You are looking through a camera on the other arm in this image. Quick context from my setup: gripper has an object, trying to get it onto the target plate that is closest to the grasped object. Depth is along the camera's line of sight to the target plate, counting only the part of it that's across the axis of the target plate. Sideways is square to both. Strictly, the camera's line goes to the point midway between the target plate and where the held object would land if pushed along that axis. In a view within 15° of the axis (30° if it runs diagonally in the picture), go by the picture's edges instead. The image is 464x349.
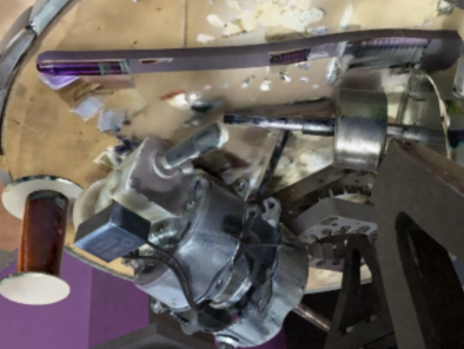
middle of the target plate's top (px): (342, 211)
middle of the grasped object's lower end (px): (336, 230)
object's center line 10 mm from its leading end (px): (339, 244)
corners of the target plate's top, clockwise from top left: (266, 213), (367, 164), (418, 210), (323, 250)
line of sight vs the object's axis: 67°
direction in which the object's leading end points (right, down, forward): [-0.02, -0.79, 0.62]
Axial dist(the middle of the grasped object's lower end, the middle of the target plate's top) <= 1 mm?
no
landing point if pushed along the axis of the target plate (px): (332, 216)
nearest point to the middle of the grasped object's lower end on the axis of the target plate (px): (347, 225)
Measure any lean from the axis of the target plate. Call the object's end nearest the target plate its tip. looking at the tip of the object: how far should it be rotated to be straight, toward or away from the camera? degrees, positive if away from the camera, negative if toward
+5°
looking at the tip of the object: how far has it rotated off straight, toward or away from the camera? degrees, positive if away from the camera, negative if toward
-5°
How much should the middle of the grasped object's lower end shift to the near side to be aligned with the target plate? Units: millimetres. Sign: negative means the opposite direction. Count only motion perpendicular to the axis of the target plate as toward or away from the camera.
3.1
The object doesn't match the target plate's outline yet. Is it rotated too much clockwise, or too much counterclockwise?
It's rotated too much counterclockwise.
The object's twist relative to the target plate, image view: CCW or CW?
CCW
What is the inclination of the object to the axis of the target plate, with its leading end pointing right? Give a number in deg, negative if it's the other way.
3
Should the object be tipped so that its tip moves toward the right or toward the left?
Its tip should move toward the left.
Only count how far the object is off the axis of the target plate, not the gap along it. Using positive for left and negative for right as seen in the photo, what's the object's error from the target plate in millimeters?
+7.5 mm
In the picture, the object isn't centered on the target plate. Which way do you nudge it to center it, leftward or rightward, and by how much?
Rightward, 7.5 mm
